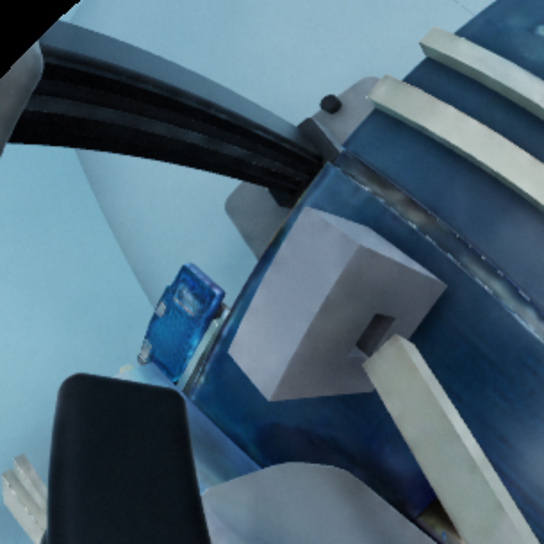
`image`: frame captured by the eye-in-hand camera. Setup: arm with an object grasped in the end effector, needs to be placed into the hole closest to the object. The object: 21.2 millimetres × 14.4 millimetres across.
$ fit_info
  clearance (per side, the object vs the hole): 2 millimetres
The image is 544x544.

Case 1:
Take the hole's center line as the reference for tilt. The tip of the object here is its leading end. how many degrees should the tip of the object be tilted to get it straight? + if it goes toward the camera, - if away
+14°
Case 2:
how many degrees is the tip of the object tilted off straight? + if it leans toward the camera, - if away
-14°
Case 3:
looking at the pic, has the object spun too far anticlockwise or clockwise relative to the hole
clockwise
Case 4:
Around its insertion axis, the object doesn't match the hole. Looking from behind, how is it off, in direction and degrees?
Clockwise by 7°
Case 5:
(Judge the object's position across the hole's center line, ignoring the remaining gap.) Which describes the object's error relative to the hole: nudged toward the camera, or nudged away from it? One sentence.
It's nudged toward the camera.
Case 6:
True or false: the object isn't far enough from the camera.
True
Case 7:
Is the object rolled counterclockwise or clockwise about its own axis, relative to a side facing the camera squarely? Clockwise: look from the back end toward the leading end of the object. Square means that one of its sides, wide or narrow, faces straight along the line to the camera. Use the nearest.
Counterclockwise
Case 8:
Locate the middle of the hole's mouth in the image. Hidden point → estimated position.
(372, 336)
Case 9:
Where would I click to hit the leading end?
(388, 353)
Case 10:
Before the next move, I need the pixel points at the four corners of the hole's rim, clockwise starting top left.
(376, 313), (396, 317), (368, 357), (347, 356)
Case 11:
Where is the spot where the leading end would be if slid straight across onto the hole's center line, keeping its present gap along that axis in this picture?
(393, 355)
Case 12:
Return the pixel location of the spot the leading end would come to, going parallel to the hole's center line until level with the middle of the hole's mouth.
(366, 334)
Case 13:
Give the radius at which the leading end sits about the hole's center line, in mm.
5
